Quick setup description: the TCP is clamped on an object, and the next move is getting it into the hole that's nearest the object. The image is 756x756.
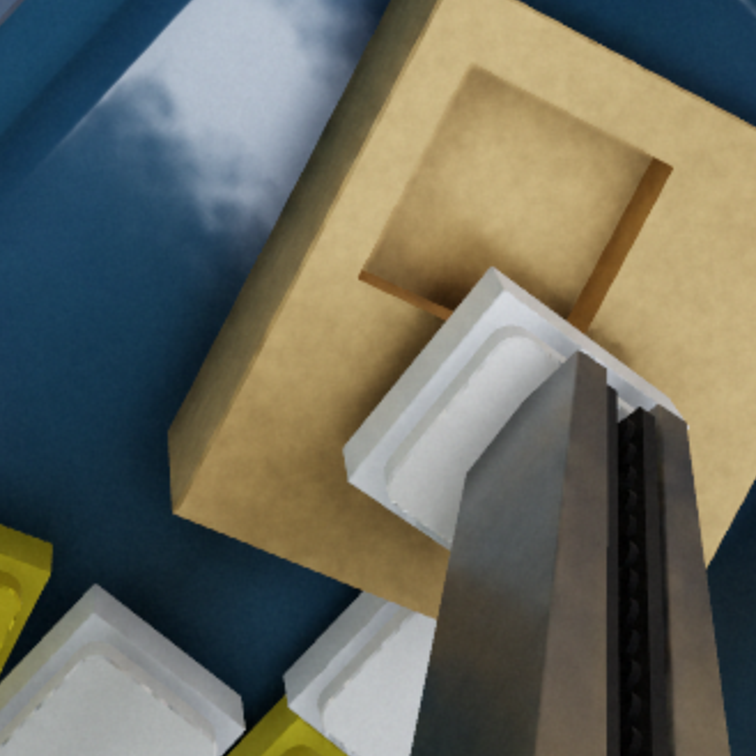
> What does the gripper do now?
Swing the object's rear end 4 deg to the right and 3 deg toward the top of the picture, pivoting on its leading end. Turn it 10 deg anticlockwise, as seen from its rear end. Shift the object 0.004 m to the right and 0.025 m toward the top of the picture. Then slide it straight in.
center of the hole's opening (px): [518, 222]
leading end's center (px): [507, 422]
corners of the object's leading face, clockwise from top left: [491, 264], [669, 397], [522, 572], [341, 448]
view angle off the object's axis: 26 deg
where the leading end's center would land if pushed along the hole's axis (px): [489, 395]
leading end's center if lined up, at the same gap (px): [537, 240]
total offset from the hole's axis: 0.025 m
